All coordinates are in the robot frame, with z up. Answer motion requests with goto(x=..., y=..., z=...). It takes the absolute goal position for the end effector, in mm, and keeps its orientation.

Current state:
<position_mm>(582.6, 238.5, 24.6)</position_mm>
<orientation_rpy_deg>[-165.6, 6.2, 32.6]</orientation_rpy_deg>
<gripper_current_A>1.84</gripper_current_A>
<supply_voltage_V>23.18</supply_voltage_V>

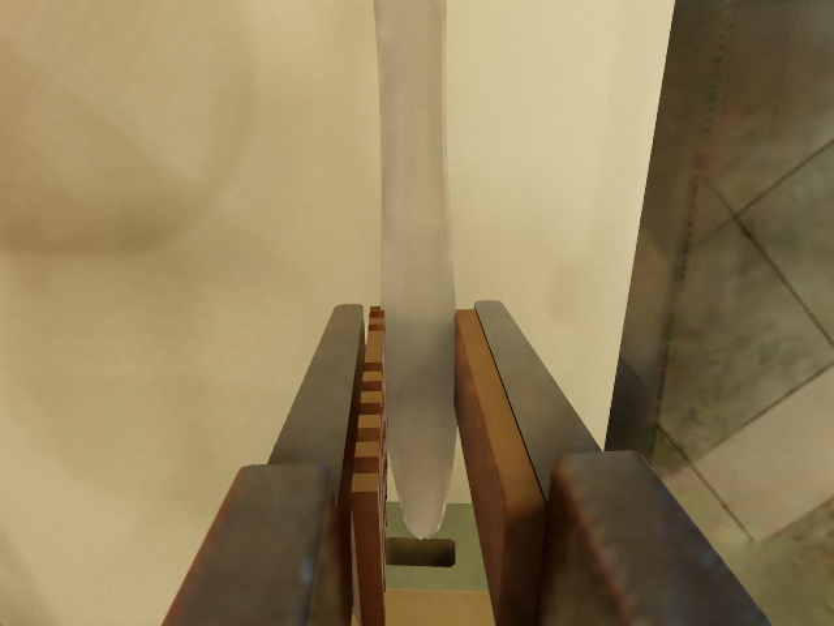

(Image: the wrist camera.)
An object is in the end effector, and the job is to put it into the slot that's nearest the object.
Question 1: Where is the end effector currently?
(582.6, 238.5, 24.6)
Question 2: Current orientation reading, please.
[-165.6, 6.2, 32.6]
